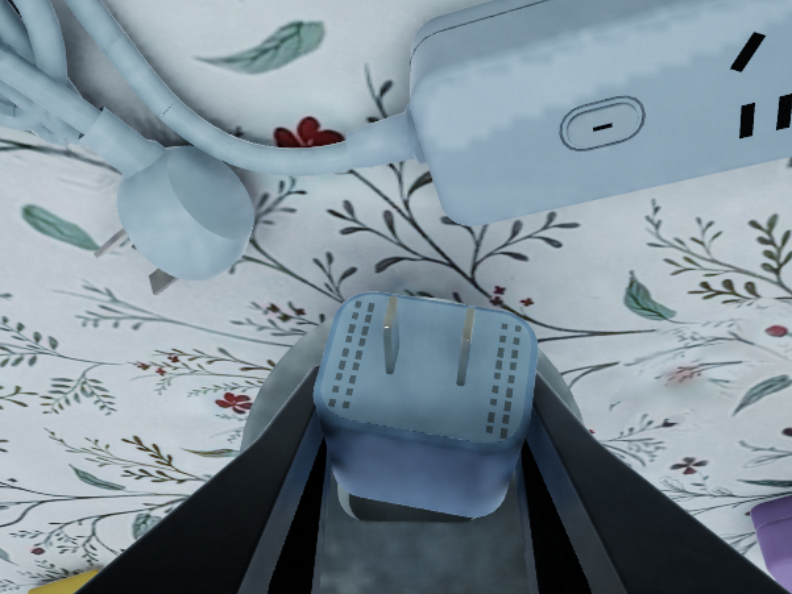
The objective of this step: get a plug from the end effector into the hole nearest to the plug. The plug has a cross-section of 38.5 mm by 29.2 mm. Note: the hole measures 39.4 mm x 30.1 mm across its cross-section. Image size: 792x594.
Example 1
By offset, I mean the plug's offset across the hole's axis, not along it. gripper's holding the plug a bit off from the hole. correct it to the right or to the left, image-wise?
to the left
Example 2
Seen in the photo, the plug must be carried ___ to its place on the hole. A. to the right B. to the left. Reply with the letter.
B
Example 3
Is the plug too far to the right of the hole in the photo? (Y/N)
Y
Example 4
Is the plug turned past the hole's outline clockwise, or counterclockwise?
clockwise
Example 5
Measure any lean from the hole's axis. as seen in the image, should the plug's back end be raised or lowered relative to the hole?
it should be lowered.
